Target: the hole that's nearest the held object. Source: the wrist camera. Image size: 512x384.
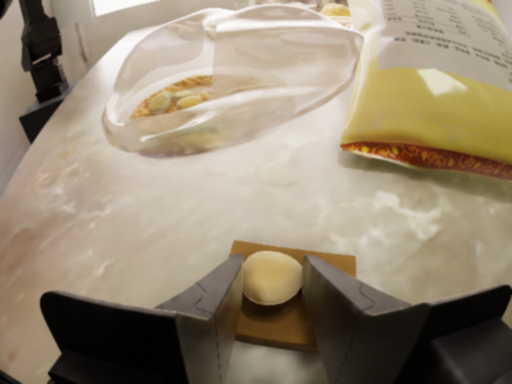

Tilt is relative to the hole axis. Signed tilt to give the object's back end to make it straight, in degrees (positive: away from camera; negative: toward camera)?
-9.6°
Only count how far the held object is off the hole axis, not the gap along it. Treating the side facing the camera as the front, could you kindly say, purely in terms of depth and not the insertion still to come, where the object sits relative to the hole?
Behind it
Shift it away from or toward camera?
Toward
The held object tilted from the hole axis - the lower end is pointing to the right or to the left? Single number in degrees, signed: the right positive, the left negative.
-2.2
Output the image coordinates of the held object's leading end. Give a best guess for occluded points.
[270, 282]
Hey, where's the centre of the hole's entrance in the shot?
[269, 290]
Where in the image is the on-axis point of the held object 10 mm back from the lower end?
[272, 268]
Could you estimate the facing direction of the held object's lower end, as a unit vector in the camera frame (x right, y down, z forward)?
[-0.03, 0.83, 0.56]
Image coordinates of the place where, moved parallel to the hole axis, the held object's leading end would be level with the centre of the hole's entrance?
[270, 286]
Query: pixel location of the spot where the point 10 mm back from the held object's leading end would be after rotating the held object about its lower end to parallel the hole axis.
[271, 271]
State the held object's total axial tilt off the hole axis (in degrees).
9.8
